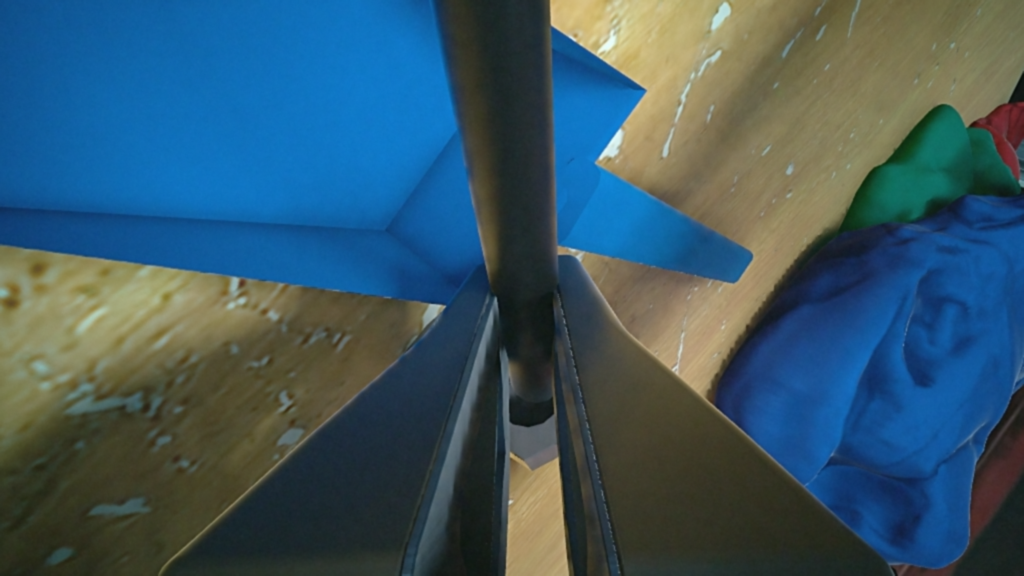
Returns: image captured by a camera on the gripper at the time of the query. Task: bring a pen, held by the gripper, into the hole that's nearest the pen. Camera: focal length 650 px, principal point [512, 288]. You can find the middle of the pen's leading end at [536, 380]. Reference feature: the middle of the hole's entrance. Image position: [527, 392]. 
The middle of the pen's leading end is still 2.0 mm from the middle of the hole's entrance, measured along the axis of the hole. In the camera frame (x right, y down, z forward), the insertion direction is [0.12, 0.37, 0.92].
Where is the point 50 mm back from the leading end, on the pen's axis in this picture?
[521, 253]
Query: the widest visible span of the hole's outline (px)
69 px
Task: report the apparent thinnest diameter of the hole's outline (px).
66 px
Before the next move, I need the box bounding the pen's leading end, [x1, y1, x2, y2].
[511, 357, 561, 404]
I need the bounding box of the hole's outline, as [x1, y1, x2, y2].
[494, 359, 561, 426]
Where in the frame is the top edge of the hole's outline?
[527, 359]
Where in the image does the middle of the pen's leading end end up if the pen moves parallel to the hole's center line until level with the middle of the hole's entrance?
[537, 382]
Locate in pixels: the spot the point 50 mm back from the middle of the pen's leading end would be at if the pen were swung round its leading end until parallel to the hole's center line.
[507, 295]
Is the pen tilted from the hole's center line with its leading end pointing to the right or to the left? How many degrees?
left, 2°
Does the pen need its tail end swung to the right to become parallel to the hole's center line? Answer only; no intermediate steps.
no
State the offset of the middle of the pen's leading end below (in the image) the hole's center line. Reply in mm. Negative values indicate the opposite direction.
-2.2
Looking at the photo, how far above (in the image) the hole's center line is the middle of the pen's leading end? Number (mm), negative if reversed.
2.2
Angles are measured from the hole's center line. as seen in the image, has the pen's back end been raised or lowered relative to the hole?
it's been raised.
